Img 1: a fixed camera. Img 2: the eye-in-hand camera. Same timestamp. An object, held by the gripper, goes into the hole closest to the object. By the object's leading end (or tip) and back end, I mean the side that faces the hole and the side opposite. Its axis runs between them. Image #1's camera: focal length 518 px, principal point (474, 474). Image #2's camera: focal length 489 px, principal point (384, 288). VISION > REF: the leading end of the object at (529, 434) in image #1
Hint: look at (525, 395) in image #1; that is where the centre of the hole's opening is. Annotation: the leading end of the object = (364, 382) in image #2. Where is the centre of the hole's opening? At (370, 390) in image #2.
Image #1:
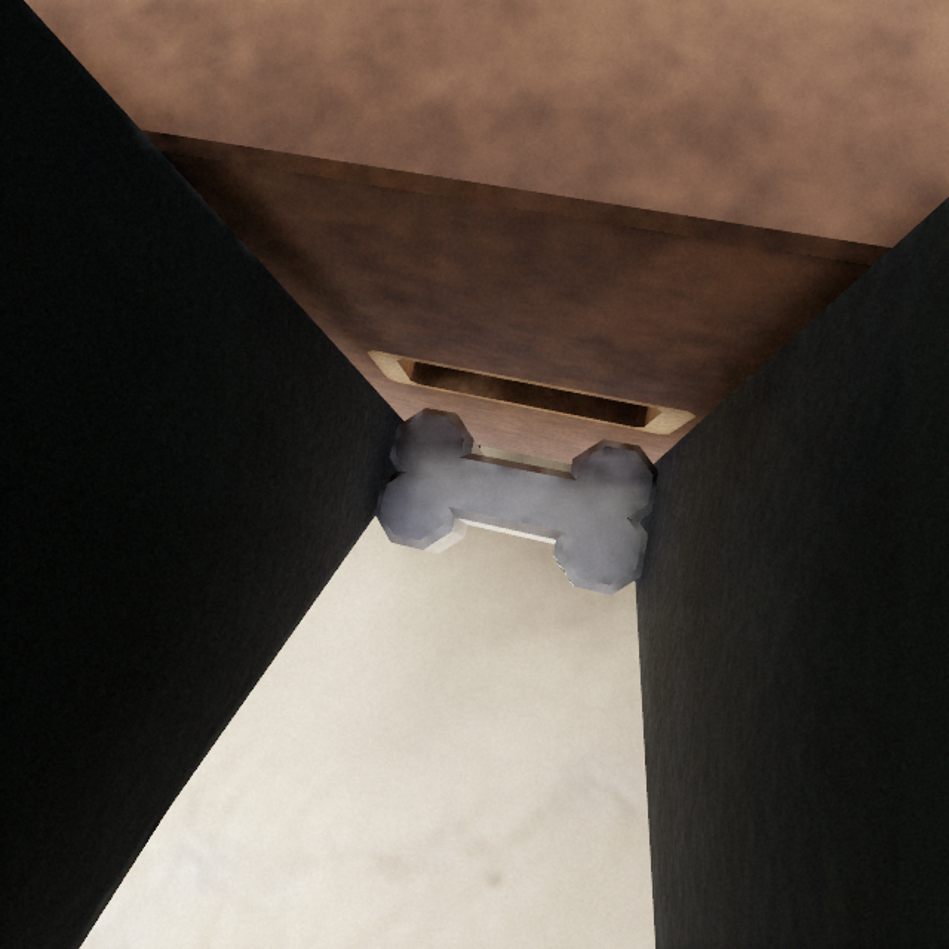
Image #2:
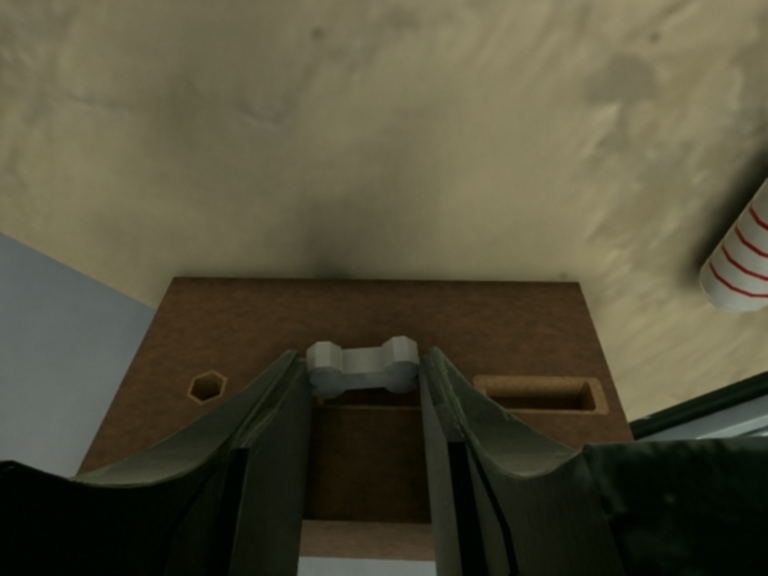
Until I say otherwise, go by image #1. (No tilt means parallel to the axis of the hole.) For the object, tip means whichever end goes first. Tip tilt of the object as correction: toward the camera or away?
As correction, the tip should be tilted 3.8° toward the camera.

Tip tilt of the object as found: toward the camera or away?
As found, the tip is tilted 3.8° away from the camera.

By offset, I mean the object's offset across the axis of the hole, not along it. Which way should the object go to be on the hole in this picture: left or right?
left

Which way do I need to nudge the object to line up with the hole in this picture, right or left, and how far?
Left, 1.7 mm

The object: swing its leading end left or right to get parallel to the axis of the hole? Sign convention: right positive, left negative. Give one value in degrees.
-0.5

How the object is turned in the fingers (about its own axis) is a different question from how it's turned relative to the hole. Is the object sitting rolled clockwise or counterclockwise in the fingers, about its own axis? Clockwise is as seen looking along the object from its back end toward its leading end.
Counterclockwise

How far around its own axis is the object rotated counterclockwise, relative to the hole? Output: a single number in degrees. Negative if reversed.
+6.4

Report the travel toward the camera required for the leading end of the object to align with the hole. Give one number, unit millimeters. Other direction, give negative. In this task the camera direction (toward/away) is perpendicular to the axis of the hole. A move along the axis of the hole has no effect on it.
-0.8

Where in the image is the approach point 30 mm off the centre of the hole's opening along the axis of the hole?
(475, 625)

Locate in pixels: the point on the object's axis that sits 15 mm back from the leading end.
(504, 550)

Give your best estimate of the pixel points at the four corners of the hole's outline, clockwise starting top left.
(394, 357), (665, 410), (642, 428), (411, 382)

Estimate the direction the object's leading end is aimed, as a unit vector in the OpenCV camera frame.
[0.23, -0.96, 0.16]

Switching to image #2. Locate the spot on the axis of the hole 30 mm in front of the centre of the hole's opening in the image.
(366, 329)

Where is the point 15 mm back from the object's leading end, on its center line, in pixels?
(362, 356)

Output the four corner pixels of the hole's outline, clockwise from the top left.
(321, 375), (422, 377), (423, 406), (316, 404)

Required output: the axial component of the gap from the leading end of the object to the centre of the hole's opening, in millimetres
5.2 mm

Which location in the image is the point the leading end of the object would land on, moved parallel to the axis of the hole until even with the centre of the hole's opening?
(365, 392)

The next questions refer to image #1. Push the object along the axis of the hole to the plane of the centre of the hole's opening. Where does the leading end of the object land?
(538, 396)

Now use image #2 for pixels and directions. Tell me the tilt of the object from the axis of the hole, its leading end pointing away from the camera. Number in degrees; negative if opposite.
+3.8

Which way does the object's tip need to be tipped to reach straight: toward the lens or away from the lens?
Toward the lens, by 3.8°.
